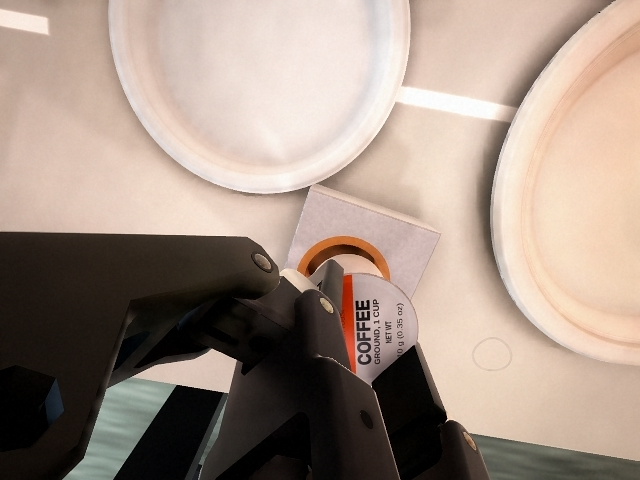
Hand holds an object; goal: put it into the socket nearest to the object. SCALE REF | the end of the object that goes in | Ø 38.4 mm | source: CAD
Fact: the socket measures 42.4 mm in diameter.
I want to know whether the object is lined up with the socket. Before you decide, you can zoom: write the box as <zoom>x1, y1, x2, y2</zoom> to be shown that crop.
<zoom>240, 210, 410, 380</zoom>
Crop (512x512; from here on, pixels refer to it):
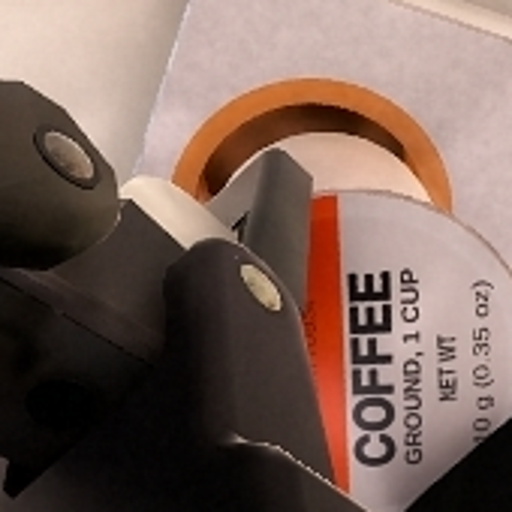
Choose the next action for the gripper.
Swing the object's back end 4° farther from the camera, pivoting on its leading end. Shift the object 2 mm left. Then guide it straight in.
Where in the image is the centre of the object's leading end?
[322, 240]
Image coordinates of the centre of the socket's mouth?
[309, 215]
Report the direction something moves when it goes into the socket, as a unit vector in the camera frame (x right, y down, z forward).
[0.03, -0.26, 0.96]
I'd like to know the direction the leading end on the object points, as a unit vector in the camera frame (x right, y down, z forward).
[0.02, -0.19, 0.98]
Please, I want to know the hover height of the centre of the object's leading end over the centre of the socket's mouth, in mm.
11 mm
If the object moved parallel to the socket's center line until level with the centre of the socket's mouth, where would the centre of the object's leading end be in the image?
[318, 215]
